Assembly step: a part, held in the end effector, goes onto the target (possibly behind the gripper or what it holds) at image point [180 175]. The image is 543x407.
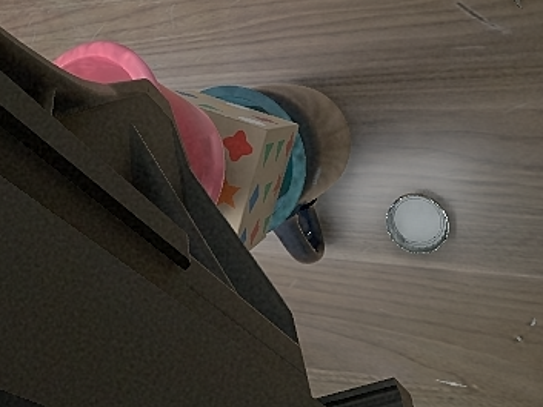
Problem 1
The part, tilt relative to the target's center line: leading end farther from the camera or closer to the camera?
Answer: Closer
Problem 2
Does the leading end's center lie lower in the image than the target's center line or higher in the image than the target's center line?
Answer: Higher
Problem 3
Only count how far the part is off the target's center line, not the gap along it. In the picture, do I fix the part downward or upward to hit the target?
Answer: Fix it downward in the picture.
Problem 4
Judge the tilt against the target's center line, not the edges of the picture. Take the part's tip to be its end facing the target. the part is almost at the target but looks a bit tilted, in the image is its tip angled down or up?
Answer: its tip is angled down.
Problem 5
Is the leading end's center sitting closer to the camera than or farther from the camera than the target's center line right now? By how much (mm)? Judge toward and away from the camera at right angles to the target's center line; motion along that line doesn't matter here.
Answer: Closer, 1.9 mm
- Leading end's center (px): [166, 171]
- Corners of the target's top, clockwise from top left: [138, 86], [268, 129], [226, 273], [103, 217]
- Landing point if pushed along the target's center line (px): [182, 167]
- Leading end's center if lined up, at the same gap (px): [164, 180]
